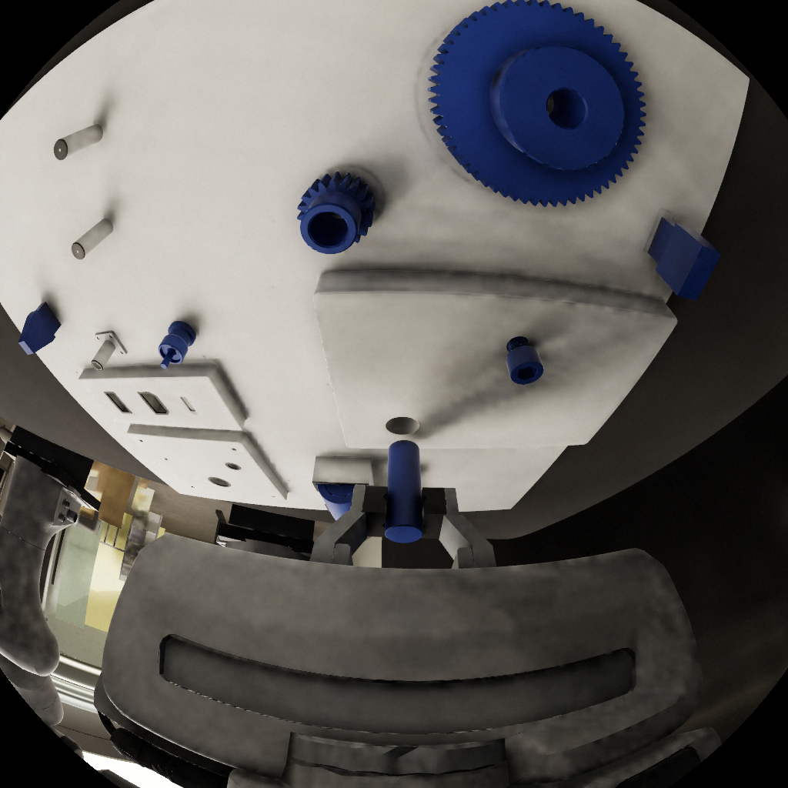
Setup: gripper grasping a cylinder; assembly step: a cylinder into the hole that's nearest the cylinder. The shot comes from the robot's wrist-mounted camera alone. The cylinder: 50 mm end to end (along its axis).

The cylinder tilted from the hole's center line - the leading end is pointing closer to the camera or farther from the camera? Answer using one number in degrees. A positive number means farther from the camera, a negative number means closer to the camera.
15
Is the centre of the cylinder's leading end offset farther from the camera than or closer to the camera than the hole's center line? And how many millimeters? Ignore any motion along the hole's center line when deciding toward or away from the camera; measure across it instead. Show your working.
Leading end at x=403, y=450, hole at x=402, y=426
Gap along the axis ≈ 8.4 mm
Pushed straight in, it lands at x=403, y=436
Its miss has a component of 10.2 px farther from the camera
Scale that way ≈ 1.0 px/mm
Offset = 10.2 / 1.0 = 10.2 mm
Answer: farther, 10.2 mm
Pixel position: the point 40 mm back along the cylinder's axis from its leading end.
x=404, y=515
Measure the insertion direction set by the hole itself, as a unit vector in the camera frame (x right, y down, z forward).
[0.01, -0.79, 0.61]
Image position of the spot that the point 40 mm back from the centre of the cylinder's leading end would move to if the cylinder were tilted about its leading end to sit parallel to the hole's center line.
x=404, y=524
